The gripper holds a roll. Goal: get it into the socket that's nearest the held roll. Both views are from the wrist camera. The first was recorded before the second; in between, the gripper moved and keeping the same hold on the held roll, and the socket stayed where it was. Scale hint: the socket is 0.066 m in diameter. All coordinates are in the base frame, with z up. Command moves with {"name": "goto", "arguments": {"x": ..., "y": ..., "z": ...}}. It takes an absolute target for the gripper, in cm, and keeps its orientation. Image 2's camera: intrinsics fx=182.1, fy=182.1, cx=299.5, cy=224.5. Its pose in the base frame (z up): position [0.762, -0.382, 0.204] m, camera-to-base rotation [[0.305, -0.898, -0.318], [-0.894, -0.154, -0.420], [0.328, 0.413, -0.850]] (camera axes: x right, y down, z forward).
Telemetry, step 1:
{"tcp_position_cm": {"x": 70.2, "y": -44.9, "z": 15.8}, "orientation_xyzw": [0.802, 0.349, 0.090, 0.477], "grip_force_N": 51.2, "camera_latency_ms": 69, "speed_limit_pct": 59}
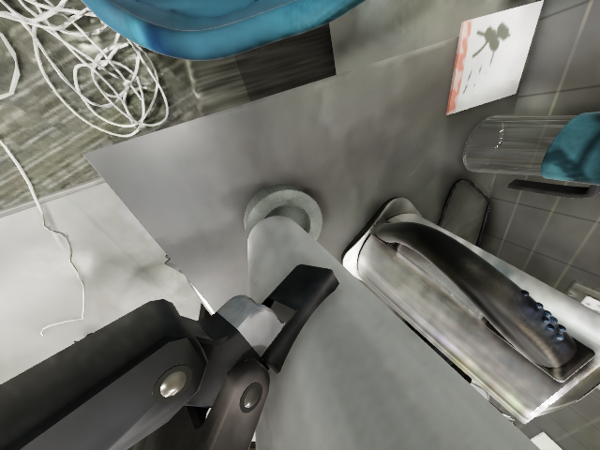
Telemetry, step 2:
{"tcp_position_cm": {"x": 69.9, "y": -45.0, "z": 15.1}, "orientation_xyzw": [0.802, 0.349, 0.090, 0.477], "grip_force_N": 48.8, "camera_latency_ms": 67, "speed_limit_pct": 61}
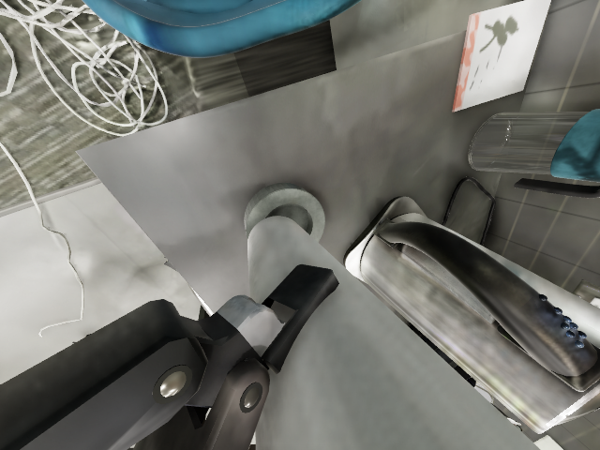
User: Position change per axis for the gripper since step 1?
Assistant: {"x": -0.3, "y": -0.1, "z": -0.7}
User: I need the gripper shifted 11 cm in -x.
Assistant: {"name": "goto", "arguments": {"x": 58.9, "y": -45.0, "z": 15.1}}
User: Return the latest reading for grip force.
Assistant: 48.8 N
